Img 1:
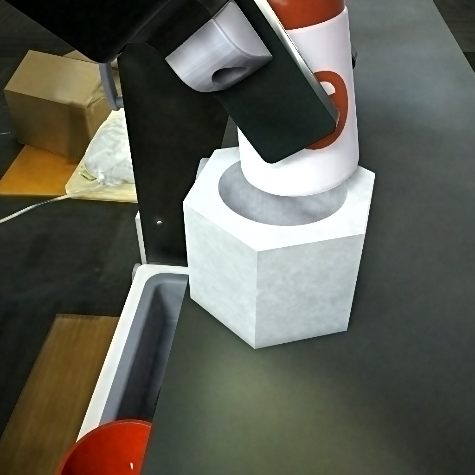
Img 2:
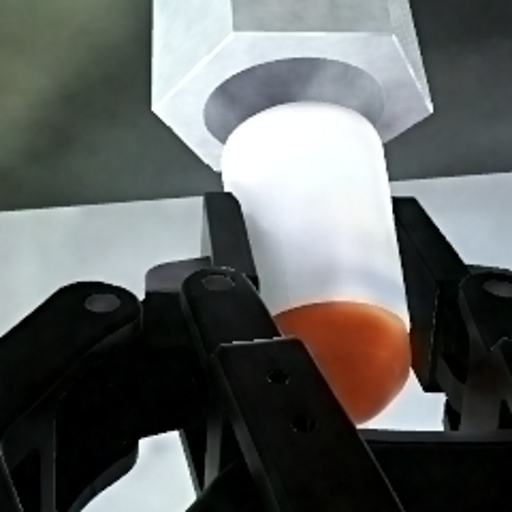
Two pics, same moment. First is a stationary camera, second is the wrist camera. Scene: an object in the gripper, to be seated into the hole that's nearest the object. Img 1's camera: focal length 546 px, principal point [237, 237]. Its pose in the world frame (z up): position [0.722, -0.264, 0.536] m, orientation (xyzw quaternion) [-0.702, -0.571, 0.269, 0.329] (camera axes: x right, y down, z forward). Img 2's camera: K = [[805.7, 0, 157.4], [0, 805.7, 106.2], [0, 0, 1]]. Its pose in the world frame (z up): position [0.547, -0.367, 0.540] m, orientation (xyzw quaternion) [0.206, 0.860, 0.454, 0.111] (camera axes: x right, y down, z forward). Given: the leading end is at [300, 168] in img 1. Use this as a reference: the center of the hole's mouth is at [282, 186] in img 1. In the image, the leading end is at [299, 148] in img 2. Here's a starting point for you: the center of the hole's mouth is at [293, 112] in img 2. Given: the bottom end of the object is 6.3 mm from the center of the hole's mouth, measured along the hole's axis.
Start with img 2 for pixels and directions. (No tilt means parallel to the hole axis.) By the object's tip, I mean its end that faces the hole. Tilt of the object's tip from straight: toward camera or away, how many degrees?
Away, 8°
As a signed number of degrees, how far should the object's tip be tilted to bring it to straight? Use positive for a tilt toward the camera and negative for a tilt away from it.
+8°
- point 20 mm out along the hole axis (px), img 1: [285, 127]
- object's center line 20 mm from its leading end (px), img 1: [294, 106]
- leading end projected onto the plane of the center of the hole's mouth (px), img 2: [296, 124]
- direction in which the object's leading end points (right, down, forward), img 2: [0.00, -0.74, 0.68]
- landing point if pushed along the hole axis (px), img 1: [298, 185]
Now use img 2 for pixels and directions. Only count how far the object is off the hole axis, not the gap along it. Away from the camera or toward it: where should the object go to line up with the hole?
Toward it
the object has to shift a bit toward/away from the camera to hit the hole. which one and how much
toward, 5.0 mm
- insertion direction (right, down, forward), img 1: [0.00, 0.77, 0.64]
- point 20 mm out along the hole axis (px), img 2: [301, 192]
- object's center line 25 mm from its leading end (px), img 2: [313, 244]
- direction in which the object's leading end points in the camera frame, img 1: [0.14, 0.79, 0.60]
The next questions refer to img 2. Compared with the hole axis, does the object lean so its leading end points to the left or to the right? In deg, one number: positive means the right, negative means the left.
-2
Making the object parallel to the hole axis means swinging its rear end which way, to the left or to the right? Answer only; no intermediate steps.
left
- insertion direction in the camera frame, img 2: [0.00, -0.83, 0.56]
